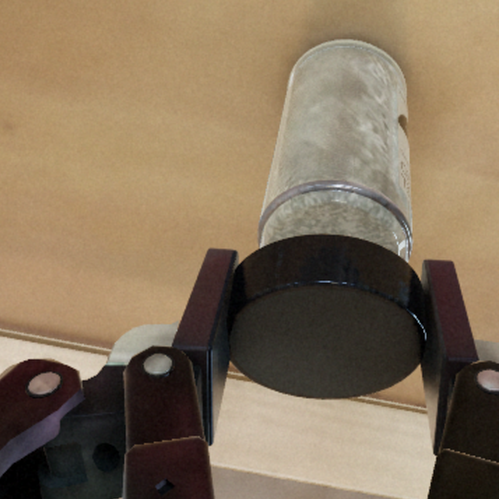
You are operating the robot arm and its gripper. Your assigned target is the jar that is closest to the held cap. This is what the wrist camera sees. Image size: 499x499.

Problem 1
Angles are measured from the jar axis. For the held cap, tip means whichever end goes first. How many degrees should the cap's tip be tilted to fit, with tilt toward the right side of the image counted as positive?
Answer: 3°
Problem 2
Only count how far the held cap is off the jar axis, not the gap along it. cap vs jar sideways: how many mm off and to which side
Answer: 1.0 mm, left
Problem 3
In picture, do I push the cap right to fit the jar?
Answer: Yes
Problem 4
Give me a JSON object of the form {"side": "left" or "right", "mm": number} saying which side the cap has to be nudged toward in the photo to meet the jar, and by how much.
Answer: {"side": "right", "mm": 1.0}
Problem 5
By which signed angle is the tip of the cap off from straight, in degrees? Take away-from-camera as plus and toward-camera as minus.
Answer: -5°
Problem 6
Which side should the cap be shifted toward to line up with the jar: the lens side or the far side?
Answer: the far side
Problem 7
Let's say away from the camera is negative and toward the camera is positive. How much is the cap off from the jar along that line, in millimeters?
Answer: +15.9 mm
